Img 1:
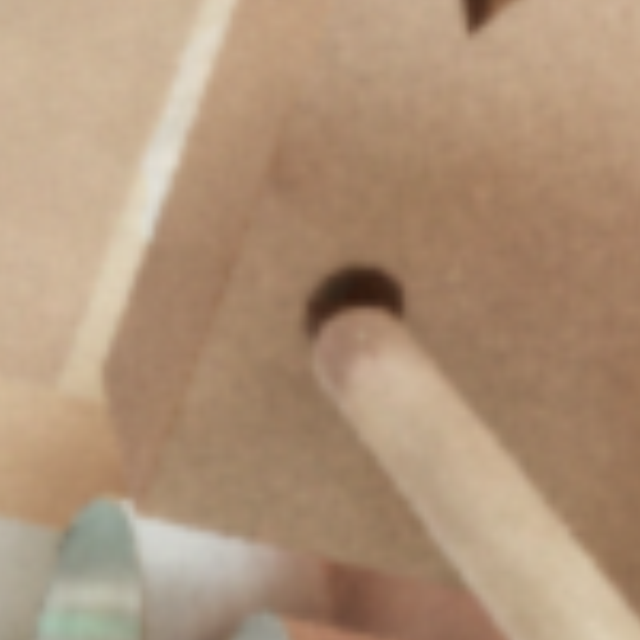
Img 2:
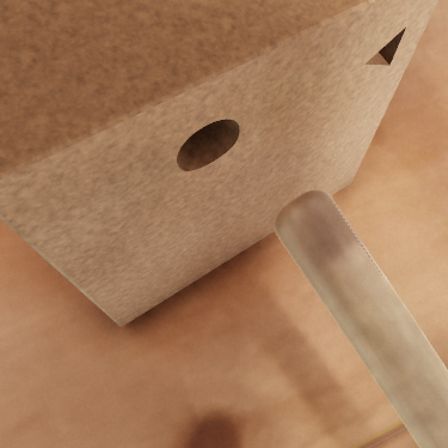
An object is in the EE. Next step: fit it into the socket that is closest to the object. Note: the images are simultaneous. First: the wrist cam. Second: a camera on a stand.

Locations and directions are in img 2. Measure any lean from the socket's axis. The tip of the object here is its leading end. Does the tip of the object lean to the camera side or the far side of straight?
It leans to the camera side, by 9.9°.
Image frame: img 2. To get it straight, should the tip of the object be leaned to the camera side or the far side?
Lean it 9.9° to the far side.
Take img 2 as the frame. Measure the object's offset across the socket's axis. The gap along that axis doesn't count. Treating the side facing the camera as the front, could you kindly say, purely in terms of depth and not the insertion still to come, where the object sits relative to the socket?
In front of it
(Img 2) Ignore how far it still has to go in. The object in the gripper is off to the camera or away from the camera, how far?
To the camera, 4.4 mm.
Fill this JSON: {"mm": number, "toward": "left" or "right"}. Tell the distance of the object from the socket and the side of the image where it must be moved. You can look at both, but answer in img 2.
{"mm": 6.1, "toward": "left"}
